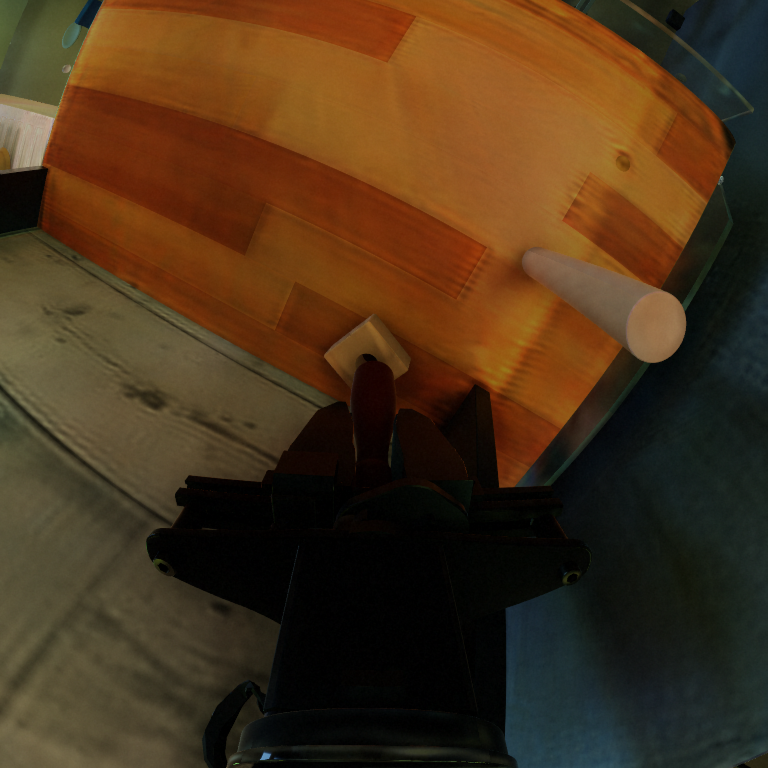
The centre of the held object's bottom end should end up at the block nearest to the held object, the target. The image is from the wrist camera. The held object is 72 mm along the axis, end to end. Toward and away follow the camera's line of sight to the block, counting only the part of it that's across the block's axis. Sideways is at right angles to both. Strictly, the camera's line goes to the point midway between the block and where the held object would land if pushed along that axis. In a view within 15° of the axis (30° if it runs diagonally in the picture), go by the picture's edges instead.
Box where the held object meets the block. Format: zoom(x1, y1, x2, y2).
zoom(270, 290, 520, 540)
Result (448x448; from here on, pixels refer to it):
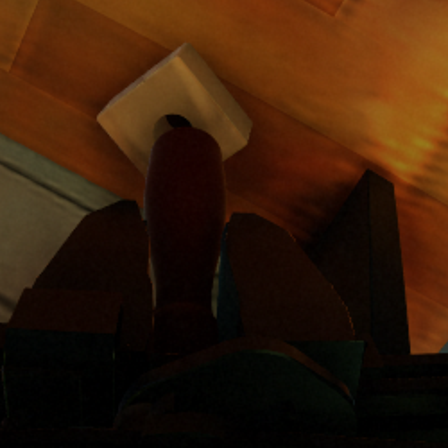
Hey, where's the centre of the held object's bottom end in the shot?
(186, 155)
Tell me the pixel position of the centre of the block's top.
(170, 131)
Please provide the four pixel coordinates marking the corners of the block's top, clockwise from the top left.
(93, 118), (177, 54), (248, 144), (164, 201)
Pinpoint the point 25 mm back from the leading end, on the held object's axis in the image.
(184, 222)
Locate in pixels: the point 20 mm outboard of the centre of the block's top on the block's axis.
(154, 160)
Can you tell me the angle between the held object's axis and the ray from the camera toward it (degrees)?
35°
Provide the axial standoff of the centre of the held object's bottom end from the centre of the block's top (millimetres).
16 mm
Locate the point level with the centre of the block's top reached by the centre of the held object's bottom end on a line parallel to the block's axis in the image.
(196, 132)
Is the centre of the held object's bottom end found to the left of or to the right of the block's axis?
right
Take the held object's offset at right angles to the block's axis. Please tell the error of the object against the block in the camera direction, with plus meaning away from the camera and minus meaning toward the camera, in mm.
-3 mm
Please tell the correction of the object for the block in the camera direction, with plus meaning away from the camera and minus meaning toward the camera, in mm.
+3 mm
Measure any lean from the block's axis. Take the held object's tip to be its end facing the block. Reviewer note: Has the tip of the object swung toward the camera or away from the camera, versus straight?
The tip has swung 7° toward the camera.
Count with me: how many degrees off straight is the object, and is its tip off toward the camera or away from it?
7 degrees, toward the camera.
